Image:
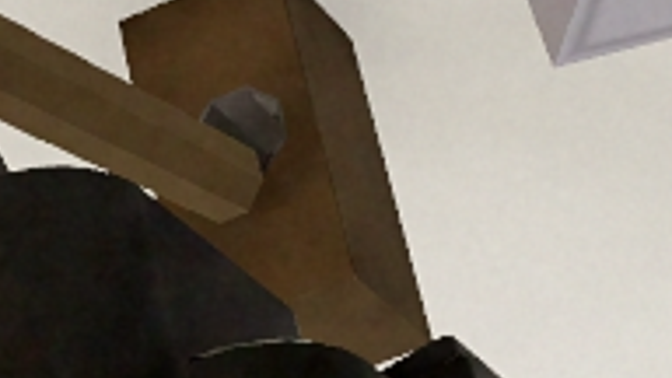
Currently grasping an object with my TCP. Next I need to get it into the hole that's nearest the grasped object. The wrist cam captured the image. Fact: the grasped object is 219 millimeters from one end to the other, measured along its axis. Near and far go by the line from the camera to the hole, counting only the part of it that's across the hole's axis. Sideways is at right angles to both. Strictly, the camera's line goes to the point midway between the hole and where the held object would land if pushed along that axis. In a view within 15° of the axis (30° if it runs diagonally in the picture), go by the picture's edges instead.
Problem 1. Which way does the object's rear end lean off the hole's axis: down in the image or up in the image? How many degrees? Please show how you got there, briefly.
Leading end at [224, 180]
30 mm back along its center line: [78, 107]
If it were straight, that would be at [95, 71]
The difference has a component of 38.4 px down in the image
At about 10.6 px/mm, that's 38.4 / 10.6 = 3.6 mm
Its rear end leans asin(3.6 / 30) = 7° that way, so its leading end points up in the image
So: 7° down
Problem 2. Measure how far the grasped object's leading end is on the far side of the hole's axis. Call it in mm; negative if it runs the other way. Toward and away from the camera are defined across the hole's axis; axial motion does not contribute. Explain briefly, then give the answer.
Leading end at [224, 180], hole at [238, 135]
Gap along the axis ≈ 6.2 mm
Pushed straight in, it lands at [248, 200]
Its miss has a component of 49.9 px toward the camera
Scale that way ≈ 7.83 px/mm
Offset = 49.9 / 7.83 = 6.4 mm
So: -6.4
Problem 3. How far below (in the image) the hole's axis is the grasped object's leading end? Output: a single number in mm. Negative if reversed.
+4.6
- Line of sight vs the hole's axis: 33°
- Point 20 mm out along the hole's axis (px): [159, 65]
